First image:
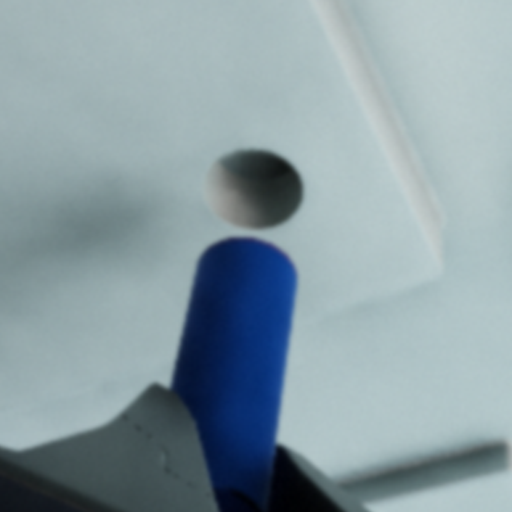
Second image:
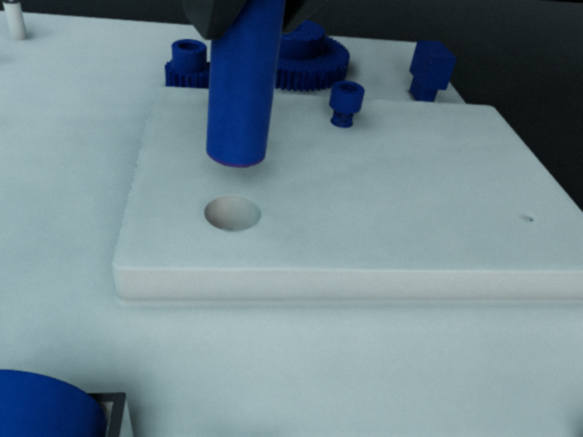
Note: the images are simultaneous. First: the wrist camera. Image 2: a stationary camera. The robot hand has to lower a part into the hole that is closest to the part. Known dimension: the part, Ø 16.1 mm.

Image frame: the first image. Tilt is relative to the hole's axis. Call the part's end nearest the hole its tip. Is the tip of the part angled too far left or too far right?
Too far right
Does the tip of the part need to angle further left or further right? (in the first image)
Further left
